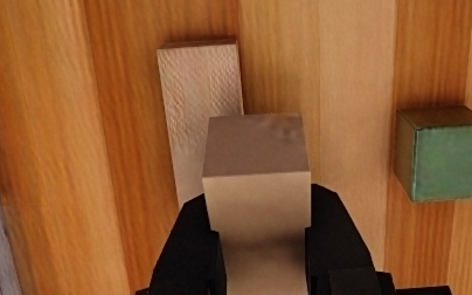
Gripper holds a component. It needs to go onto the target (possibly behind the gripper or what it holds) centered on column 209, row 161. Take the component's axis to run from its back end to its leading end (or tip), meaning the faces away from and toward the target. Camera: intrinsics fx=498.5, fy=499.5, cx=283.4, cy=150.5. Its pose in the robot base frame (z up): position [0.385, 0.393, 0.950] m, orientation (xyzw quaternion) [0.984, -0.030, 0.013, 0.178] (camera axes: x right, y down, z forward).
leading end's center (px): (261, 185)
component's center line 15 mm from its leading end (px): (262, 216)
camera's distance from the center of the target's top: 19.9 cm
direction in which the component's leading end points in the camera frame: [-0.05, -0.62, 0.78]
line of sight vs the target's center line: 23 degrees
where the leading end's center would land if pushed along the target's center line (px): (262, 160)
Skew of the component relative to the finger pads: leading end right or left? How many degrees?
1 degree right
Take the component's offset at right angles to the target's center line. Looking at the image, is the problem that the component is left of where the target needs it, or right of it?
It's right of it.
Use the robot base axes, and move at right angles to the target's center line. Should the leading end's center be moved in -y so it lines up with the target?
no
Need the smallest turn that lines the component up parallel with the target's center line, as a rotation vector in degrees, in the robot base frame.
[-18, 0, 0]
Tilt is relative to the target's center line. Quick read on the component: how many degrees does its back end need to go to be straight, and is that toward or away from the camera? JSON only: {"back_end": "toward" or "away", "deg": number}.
{"back_end": "toward", "deg": 17}
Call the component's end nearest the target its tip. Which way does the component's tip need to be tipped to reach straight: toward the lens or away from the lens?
Away from the lens, by 17°.
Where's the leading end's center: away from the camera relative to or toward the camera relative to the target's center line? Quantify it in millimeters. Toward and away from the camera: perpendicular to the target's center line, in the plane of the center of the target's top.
3.9 mm toward
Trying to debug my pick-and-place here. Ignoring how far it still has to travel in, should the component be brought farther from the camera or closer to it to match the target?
Farther
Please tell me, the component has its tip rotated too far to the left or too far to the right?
Too far to the left.
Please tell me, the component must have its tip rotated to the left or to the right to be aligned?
To the right.
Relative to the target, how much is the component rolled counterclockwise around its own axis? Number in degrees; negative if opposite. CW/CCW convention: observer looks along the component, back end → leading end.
0
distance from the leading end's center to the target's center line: 20.8 mm
